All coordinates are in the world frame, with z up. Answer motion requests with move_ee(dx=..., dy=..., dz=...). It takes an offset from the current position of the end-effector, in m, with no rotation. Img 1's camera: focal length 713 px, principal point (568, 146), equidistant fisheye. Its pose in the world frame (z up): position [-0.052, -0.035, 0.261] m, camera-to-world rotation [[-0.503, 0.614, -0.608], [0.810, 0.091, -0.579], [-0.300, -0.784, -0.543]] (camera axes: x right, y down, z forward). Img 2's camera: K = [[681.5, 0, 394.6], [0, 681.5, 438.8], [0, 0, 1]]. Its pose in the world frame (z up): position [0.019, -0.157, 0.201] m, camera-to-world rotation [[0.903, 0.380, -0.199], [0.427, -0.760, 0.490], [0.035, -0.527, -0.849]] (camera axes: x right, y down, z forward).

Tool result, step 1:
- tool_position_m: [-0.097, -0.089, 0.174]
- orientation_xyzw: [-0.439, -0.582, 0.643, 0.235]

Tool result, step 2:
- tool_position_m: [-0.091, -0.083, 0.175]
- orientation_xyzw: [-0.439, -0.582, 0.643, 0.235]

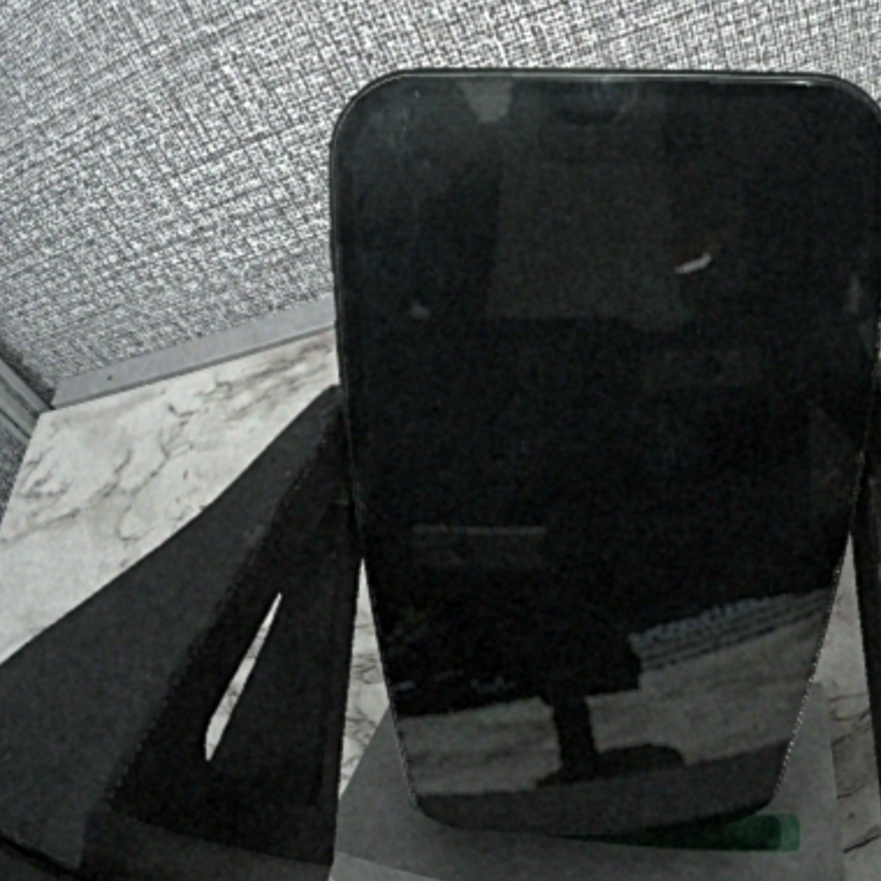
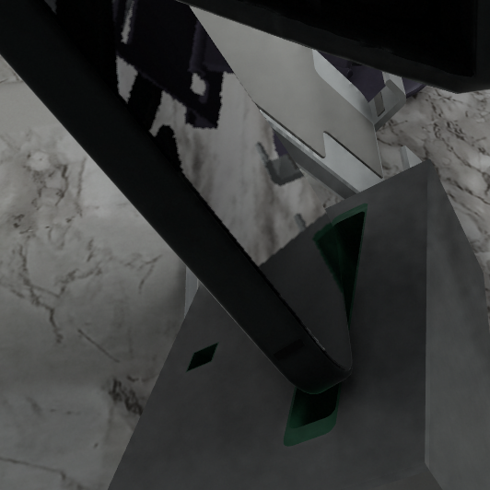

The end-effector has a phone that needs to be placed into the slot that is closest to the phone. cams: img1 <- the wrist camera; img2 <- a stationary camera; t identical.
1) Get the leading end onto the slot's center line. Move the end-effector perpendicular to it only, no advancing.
move_ee(dx=-0.001, dy=0.002, dz=0.000)
